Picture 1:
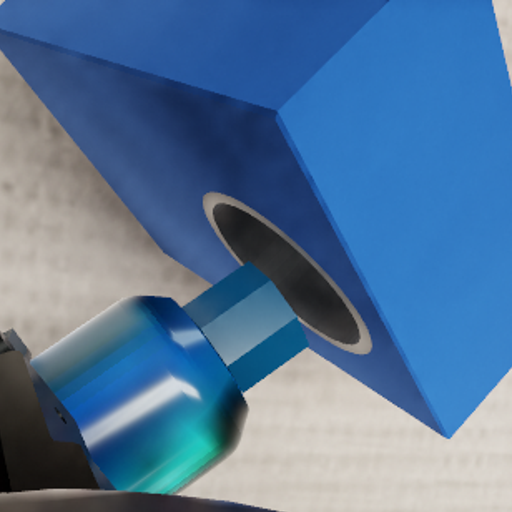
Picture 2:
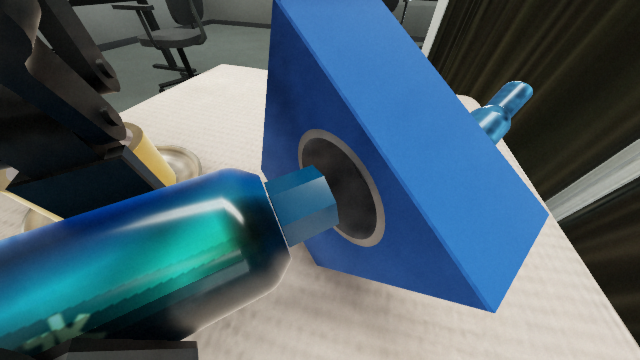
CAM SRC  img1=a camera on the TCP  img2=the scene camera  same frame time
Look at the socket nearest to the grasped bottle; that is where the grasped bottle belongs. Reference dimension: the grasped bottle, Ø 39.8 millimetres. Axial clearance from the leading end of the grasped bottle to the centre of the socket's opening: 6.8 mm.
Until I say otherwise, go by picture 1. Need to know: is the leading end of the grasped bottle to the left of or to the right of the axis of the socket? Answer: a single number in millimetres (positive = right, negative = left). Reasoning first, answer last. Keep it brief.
Leading end at x=276, y=306, socket at x=283, y=276
Gap along the axis ≈ 6.8 mm
Pushed straight in, it lands at x=297, y=283
Its miss has a component of 14.9 px right
Scale that way ≈ 4.58 px/mm
Offset = 14.9 / 4.58 = 3.3 mm
Final answer: 3.3
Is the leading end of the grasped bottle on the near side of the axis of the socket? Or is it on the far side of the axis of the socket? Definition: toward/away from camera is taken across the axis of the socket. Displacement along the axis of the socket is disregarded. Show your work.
Picture 1: leading end at x=276, y=306, socket at x=283, y=276
Picture 2: leading end at x=322, y=195, socket at x=332, y=190
Let g be the gap along the axis, d the offset away from picture 1's camera, and s the offset to the right in picture 1
s ≈ 3.3 mm
In picture 1 it looks 5.7 mm out along the axis: 0.97 g + 0.24 d = 5.7
In picture 2 it looks -0.2 mm across the axis (down is positive): 0.74 d + 0.68 s = -0.2
Solving: g = 6.7 mm, d = -3.3 mm
Final answer: near side
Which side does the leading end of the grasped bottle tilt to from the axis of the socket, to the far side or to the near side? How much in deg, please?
0°
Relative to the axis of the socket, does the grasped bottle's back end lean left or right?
left
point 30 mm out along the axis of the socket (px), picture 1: x=189, y=374
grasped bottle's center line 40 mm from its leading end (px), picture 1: x=121, y=415
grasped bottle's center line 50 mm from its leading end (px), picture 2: x=165, y=262
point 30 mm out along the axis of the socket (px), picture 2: x=262, y=232
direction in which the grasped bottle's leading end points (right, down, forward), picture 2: [0.89, -0.35, 0.29]
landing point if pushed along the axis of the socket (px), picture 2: x=337, y=187
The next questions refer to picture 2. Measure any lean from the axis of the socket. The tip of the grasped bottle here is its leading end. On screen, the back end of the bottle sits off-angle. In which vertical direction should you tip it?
Down
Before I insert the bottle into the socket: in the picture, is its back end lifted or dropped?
Lifted
